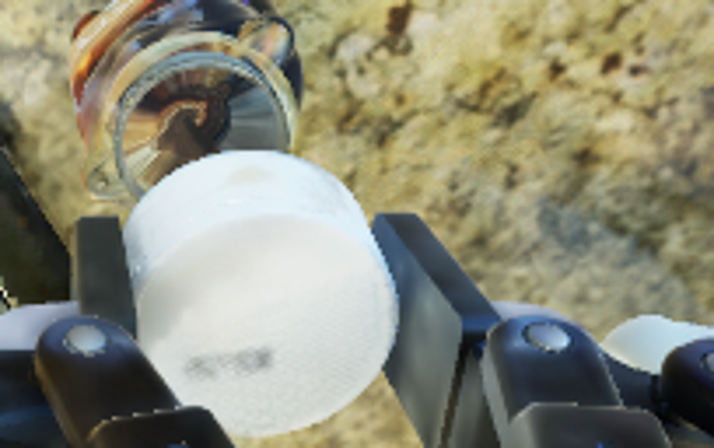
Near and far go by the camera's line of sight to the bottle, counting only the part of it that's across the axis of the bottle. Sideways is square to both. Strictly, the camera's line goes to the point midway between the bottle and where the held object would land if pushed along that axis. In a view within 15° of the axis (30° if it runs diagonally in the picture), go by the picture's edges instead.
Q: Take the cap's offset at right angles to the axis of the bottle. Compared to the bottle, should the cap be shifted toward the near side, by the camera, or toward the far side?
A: Toward the near side, 9.8 mm.
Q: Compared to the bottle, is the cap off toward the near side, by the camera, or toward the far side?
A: Toward the far side, 9.8 mm.
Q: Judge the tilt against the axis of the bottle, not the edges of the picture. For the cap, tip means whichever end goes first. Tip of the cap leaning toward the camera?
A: Yes
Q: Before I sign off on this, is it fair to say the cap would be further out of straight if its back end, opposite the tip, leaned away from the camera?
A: Yes
